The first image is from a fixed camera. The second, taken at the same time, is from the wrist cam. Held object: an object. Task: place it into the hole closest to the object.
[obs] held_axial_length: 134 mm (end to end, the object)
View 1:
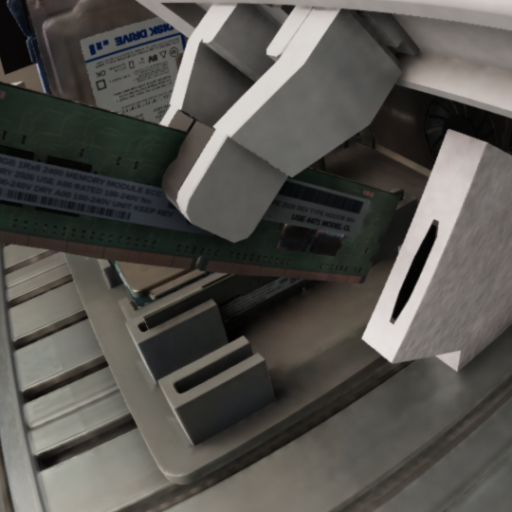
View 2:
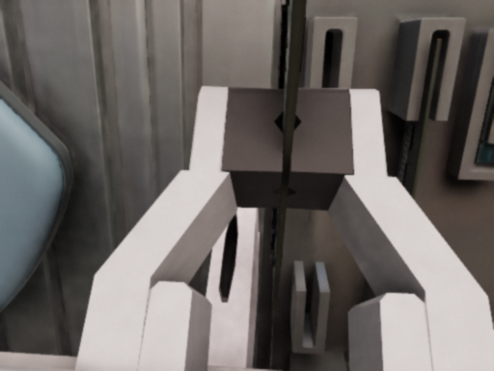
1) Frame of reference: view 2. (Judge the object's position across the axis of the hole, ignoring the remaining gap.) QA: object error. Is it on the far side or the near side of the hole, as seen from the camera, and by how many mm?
Near side, 5.3 mm
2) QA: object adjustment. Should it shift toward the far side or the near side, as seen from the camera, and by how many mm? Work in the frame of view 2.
Far side, 5.3 mm
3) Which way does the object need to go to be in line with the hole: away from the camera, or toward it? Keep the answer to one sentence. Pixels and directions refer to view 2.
It needs to go away from the camera.
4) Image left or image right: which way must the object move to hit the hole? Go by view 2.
Image left
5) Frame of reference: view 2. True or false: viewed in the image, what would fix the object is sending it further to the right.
False
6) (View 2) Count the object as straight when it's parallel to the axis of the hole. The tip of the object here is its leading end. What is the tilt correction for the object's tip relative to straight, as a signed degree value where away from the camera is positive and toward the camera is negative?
-2.0°
